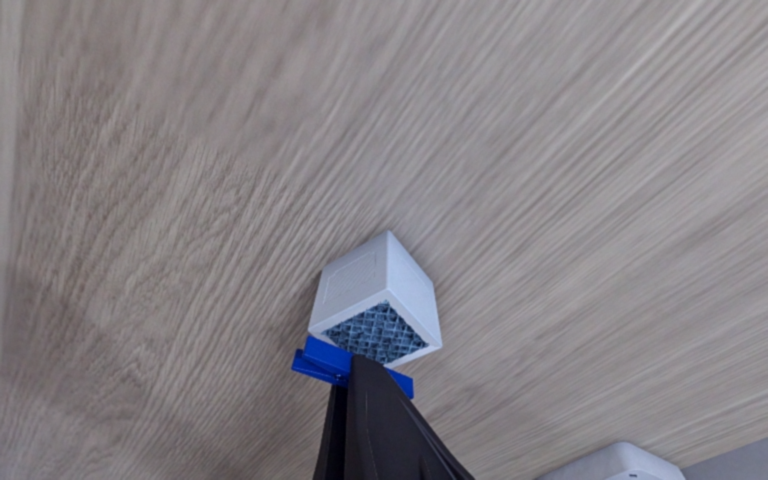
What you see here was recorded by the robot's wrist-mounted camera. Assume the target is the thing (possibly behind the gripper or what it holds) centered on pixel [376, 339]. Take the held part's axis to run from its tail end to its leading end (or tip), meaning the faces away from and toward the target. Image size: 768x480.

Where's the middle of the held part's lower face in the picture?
(357, 363)

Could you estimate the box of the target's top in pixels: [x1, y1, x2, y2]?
[305, 287, 444, 380]

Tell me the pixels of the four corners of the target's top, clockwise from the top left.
(305, 330), (388, 287), (444, 347), (366, 380)

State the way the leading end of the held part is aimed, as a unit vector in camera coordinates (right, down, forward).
[0.02, -0.61, 0.79]

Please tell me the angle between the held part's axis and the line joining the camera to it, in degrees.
58°

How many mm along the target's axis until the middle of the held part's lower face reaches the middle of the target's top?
12 mm

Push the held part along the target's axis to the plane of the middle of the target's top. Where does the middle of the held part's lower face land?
(360, 338)

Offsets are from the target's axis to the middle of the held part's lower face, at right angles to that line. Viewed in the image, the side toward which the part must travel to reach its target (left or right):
Right

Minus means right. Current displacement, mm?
6 mm

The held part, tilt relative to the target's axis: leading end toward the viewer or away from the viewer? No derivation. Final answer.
Toward

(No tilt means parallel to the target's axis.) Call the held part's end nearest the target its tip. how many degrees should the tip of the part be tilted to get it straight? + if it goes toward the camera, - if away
-3°
